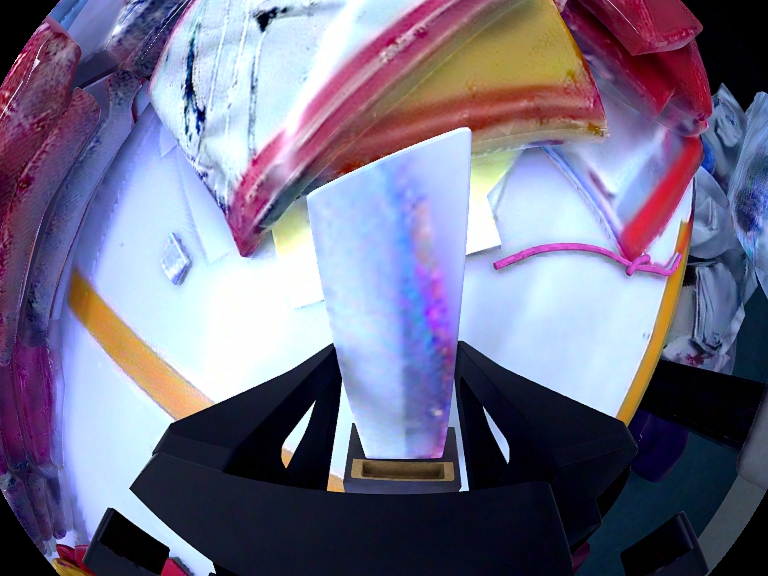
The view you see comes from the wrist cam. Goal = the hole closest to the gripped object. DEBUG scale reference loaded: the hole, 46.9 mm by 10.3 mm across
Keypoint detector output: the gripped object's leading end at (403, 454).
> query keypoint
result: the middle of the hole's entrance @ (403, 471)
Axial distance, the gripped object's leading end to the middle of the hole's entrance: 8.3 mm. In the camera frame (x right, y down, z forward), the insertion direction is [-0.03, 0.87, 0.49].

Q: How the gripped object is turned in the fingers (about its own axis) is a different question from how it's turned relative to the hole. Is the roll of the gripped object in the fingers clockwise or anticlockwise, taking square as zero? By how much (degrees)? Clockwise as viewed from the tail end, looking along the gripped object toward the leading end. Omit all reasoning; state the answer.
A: 0°
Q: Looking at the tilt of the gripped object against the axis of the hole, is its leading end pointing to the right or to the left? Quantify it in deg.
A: right, 4°
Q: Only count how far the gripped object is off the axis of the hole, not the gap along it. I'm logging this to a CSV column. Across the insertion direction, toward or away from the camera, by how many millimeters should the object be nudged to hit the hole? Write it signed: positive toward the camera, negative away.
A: 6.7
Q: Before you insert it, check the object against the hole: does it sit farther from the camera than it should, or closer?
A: Farther
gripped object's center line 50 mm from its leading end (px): (404, 399)
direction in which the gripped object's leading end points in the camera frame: [0.05, 0.88, 0.48]
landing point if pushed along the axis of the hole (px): (402, 461)
